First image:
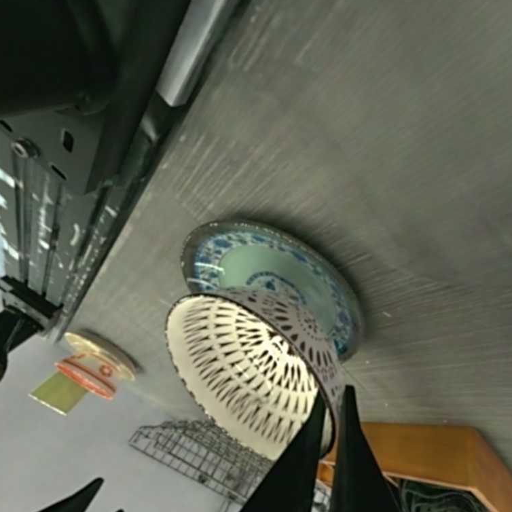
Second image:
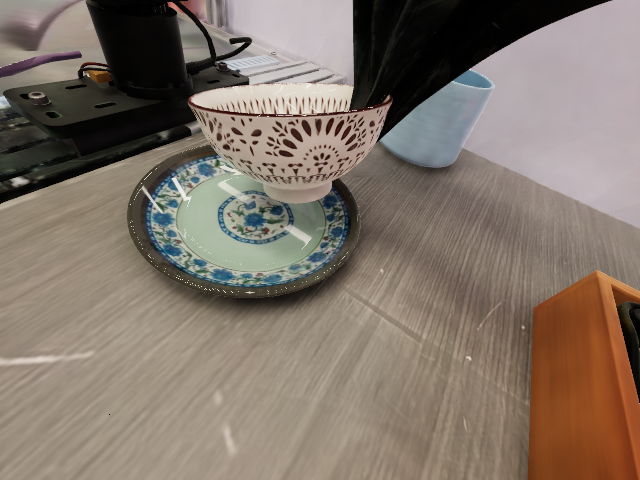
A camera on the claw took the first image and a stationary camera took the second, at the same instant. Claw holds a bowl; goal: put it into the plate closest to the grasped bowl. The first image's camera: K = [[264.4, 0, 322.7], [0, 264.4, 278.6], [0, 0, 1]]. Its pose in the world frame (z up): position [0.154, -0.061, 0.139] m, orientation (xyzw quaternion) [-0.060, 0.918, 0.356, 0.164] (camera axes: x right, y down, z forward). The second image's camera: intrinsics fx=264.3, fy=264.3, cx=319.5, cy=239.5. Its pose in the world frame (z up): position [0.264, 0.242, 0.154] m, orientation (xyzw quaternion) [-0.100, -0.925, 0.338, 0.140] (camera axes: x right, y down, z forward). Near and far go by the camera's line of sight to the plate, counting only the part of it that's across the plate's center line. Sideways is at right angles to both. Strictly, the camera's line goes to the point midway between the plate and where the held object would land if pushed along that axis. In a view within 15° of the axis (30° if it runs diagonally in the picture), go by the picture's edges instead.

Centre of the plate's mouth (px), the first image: (266, 310)
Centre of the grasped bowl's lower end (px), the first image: (297, 328)
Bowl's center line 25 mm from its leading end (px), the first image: (277, 349)
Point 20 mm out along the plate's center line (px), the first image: (253, 329)
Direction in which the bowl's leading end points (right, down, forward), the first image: [0.45, -0.40, 0.80]
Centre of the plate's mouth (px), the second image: (256, 199)
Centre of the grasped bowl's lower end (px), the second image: (298, 188)
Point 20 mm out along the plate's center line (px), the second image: (256, 175)
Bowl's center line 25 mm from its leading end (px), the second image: (296, 154)
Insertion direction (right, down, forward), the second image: [-0.19, 0.65, 0.73]
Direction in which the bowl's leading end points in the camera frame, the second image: [0.00, 0.80, 0.59]
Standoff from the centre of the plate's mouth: 8.0 mm
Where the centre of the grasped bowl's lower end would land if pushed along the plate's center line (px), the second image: (296, 196)
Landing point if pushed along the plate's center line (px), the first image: (301, 319)
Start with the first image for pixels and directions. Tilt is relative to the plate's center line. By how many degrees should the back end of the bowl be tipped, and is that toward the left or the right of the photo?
12.5°, toward the right.
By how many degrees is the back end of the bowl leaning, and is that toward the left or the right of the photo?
12.5°, toward the left.
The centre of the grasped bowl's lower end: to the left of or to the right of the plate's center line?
Right
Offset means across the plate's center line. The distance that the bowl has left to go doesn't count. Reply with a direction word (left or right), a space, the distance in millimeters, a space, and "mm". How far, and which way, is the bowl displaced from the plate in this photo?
right 26.7 mm
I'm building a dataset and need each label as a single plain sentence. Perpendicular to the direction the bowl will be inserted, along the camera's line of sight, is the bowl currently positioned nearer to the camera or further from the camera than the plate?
It is positioned nearer to the camera.
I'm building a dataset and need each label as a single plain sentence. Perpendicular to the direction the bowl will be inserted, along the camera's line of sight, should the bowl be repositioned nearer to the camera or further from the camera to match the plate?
It should be repositioned further from the camera.
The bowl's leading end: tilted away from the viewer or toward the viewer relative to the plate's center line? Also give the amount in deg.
10.2 deg away
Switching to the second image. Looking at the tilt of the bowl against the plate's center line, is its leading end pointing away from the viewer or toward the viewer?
Toward
